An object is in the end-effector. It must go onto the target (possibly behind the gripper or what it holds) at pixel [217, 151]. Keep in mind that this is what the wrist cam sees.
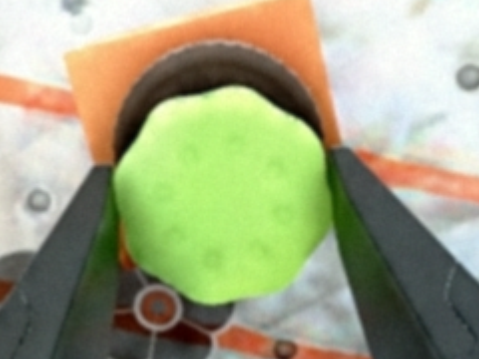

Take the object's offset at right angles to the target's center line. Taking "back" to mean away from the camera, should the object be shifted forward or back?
forward
